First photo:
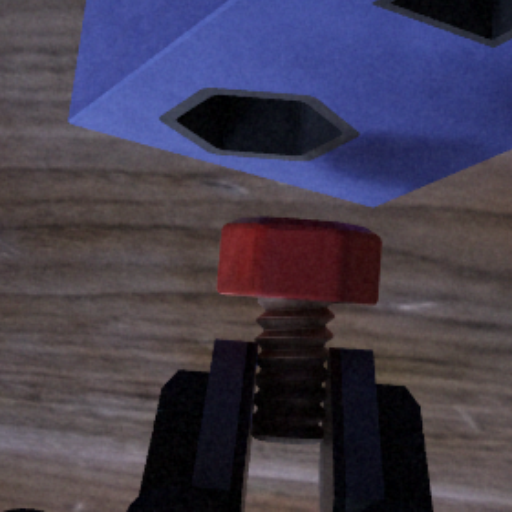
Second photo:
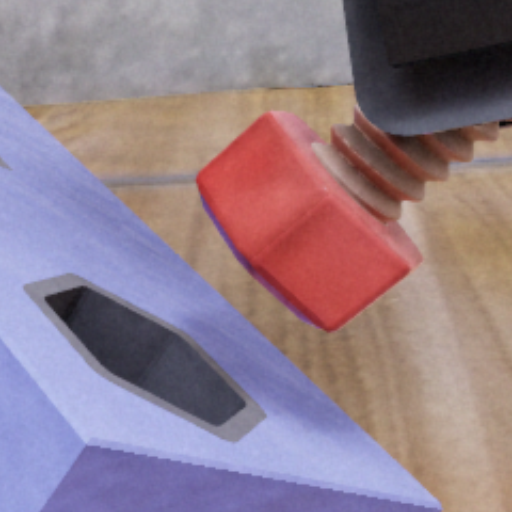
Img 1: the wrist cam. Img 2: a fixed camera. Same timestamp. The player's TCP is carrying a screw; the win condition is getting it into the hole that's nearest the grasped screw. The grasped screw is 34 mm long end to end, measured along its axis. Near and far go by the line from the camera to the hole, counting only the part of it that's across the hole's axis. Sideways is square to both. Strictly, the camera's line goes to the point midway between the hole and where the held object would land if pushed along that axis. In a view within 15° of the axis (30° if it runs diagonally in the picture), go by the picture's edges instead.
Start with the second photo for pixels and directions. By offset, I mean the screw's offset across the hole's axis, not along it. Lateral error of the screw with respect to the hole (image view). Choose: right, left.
Right
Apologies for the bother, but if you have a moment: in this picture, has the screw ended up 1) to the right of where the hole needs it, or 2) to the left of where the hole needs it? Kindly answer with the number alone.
1
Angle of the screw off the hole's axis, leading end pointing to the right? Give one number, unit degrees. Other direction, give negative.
-14.4
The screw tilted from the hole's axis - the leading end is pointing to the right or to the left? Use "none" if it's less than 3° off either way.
Left
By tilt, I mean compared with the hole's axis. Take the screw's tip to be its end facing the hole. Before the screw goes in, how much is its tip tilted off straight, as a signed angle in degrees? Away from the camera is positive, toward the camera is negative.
+2.0°
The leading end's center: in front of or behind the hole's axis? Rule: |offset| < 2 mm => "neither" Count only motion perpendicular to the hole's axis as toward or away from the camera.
Behind
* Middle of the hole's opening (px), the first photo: x=259, y=126
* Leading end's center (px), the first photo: x=302, y=222
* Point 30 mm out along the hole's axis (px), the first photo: x=242, y=311
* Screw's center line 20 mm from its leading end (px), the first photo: x=292, y=351
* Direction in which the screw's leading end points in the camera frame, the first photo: [0.08, -0.99, 0.14]
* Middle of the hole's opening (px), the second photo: x=146, y=351
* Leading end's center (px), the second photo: x=262, y=258
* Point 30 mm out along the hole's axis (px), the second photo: x=307, y=118
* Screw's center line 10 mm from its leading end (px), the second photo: x=334, y=198
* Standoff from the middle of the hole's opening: 14 mm
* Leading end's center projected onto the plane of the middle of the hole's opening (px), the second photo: x=191, y=359
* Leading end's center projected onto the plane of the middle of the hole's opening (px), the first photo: x=309, y=138
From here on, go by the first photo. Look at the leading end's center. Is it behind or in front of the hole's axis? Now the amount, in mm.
Behind, 3 mm
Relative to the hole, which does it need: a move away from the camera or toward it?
toward
